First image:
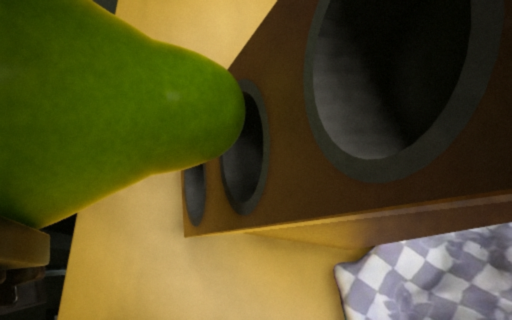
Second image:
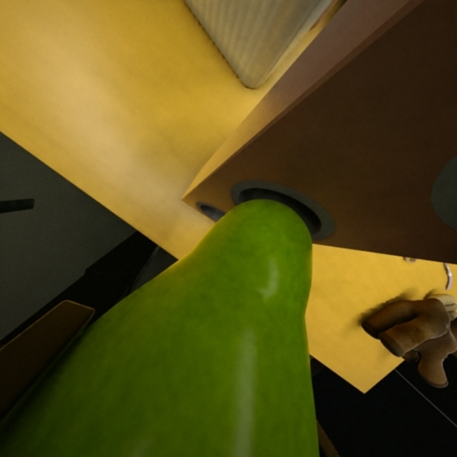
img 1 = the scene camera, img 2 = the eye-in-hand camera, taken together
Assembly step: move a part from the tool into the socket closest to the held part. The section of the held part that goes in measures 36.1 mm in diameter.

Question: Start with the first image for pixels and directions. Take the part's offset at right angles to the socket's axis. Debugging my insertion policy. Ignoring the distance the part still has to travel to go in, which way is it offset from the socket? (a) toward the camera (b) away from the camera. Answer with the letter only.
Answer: a
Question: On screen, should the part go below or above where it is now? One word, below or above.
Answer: below
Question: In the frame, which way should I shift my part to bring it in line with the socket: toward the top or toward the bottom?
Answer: bottom
